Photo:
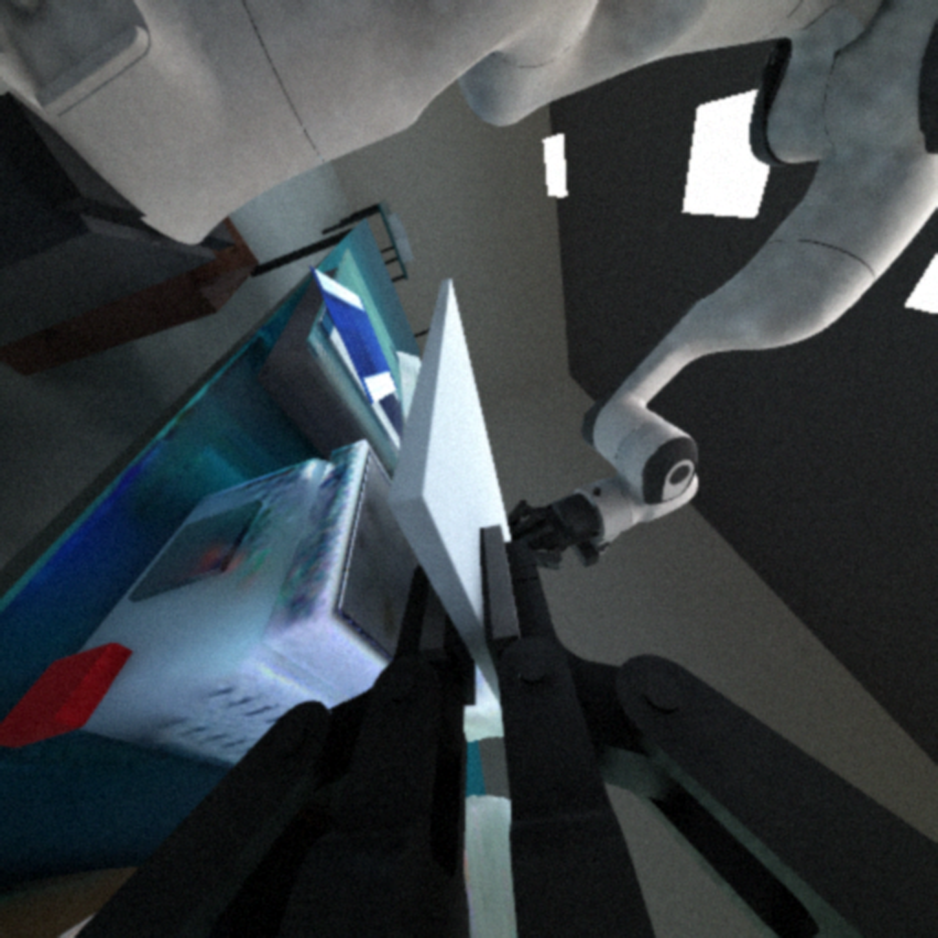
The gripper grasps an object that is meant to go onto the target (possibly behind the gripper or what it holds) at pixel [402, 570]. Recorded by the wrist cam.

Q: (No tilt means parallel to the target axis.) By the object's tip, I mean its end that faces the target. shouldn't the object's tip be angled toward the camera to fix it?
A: yes

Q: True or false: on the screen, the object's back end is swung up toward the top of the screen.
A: False

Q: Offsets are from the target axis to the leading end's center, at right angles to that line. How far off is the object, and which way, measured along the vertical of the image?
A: 2.6 mm toward the top

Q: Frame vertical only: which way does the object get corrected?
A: Toward the bottom

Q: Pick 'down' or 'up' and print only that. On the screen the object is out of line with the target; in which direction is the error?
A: up

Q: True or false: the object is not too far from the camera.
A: True

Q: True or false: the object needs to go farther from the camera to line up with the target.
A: True

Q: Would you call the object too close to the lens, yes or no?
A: Yes
